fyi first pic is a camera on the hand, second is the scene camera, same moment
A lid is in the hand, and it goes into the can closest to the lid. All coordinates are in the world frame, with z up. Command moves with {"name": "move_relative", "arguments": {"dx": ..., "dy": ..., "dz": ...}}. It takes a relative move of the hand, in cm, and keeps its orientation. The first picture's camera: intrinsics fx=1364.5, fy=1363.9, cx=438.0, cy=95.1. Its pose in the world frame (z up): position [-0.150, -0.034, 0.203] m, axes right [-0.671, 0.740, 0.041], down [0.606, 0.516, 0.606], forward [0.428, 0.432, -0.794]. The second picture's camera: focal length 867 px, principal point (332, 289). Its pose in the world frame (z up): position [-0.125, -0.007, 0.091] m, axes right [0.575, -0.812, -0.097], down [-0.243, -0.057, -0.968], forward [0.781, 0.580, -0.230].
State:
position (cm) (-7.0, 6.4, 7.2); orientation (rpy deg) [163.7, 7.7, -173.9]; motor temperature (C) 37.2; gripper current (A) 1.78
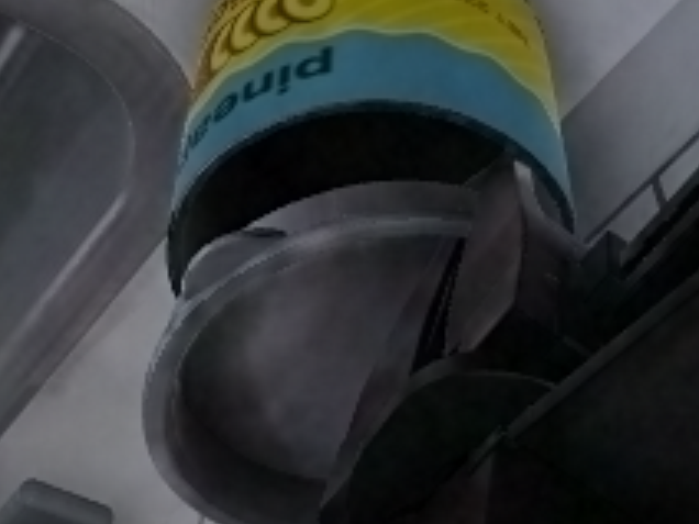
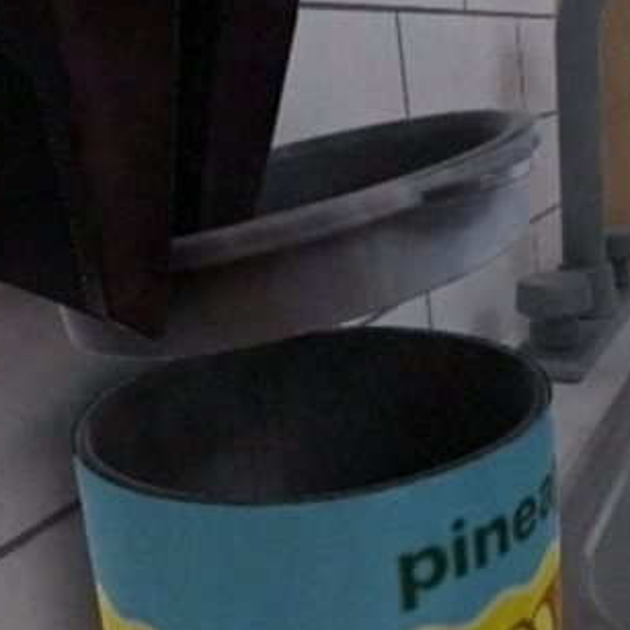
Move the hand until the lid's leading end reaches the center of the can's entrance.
{"name": "move_relative", "arguments": {"dx": 0.2, "dy": 0.2, "dz": -1.9}}
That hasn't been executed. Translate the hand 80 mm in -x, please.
{"name": "move_relative", "arguments": {"dx": -8.0, "dy": 0.0, "dz": 0.0}}
